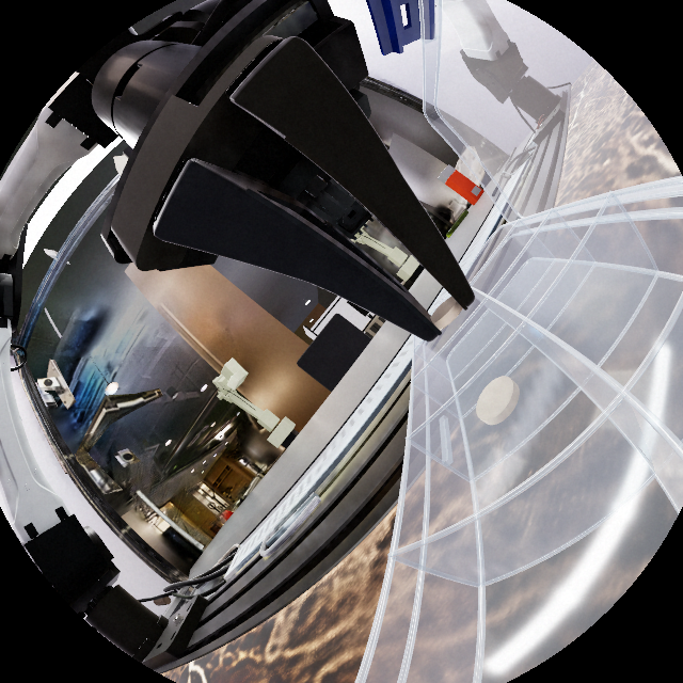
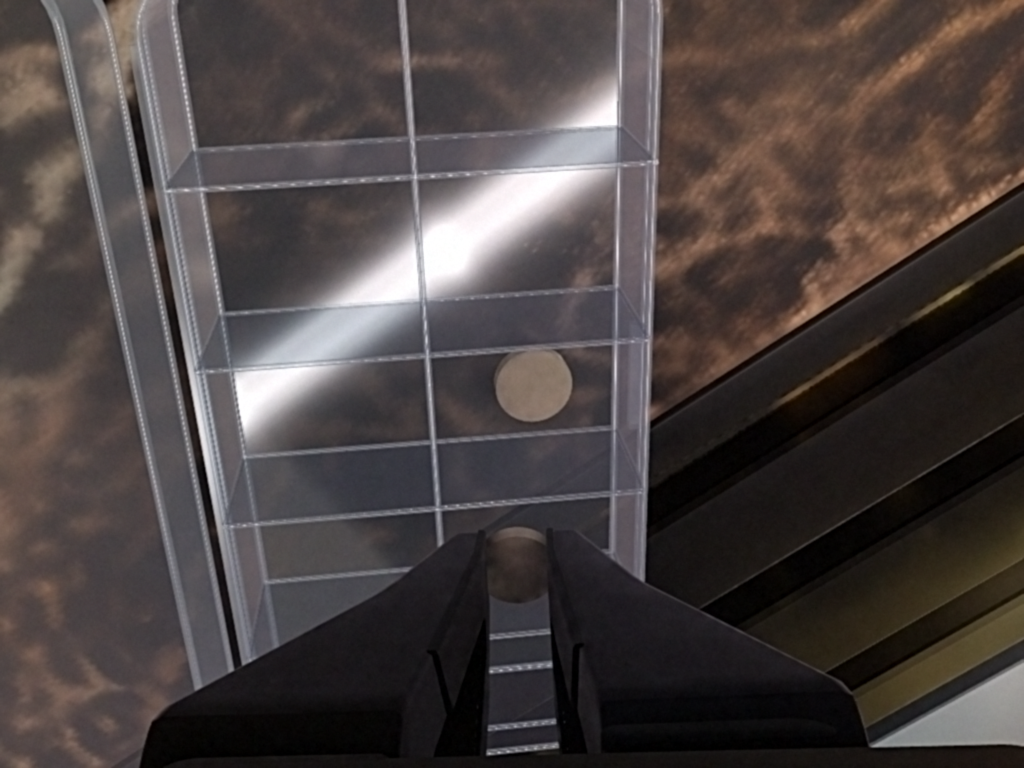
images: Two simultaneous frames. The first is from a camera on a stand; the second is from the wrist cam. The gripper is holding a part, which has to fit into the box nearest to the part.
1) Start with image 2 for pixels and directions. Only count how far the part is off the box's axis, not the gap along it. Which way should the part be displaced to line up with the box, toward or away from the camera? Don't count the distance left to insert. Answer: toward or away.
away
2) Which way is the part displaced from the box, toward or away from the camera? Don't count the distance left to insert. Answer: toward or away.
toward
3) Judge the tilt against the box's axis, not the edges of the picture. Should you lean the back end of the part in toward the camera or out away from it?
away
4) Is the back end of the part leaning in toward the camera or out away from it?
toward
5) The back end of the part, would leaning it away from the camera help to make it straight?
Yes
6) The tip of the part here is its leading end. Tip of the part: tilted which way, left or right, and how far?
6° to the right
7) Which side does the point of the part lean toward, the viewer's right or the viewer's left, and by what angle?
The viewer's right, 6°
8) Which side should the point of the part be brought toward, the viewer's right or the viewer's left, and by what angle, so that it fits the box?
The viewer's left, 6°
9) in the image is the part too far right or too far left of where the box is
too far left
